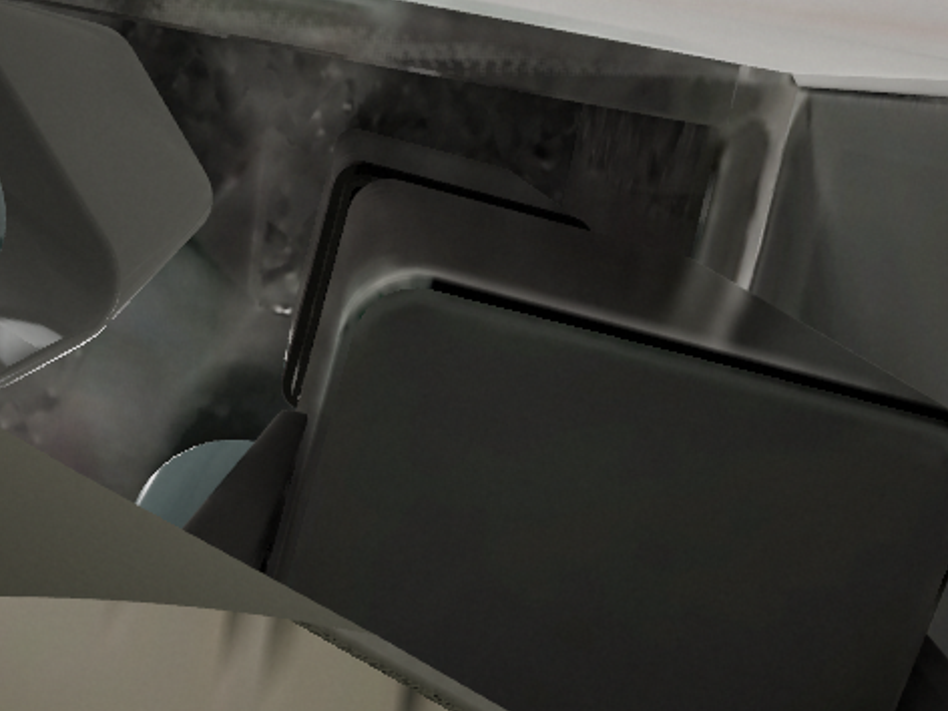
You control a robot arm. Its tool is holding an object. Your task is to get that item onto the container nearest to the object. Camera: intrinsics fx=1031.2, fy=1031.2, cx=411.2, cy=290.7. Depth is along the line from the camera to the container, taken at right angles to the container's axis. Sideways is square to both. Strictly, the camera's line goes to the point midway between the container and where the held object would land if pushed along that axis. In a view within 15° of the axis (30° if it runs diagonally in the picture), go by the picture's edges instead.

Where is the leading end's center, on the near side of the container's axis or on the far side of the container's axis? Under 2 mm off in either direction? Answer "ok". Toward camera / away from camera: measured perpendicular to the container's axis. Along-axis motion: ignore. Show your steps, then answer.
Leading end at (492, 391), container at (439, 325)
Gap along the axis ≈ 64.1 mm
Pushed straight on, it lands at (455, 308)
Its miss has a component of 10.3 px to the near side
Scale that way ≈ 3.95 px/mm
Offset = 10.3 / 3.95 = 2.6 mm
Answer: near side
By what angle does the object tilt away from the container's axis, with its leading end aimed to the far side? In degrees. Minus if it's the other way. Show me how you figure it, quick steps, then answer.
Leading end at (492, 391)
50 mm back along its center line: (539, 505)
If it were straight, that would be at (544, 508)
The difference has a component of 4.8 px to the near side
At about 6.73 px/mm, that's 4.8 / 6.73 = 0.7 mm
Its rear end leans asin(0.7 / 50) = 1° that way, so its leading end points to the far side
Answer: 1
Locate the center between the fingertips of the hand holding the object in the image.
(563, 515)
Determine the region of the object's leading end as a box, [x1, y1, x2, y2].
[268, 168, 723, 592]
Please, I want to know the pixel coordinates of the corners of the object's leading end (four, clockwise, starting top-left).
(358, 168), (723, 266), (612, 592), (268, 513)
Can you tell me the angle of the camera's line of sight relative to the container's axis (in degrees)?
16
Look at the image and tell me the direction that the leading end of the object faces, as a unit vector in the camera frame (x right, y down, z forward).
[-0.05, -0.21, 0.98]
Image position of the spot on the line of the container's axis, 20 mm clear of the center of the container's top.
(447, 348)
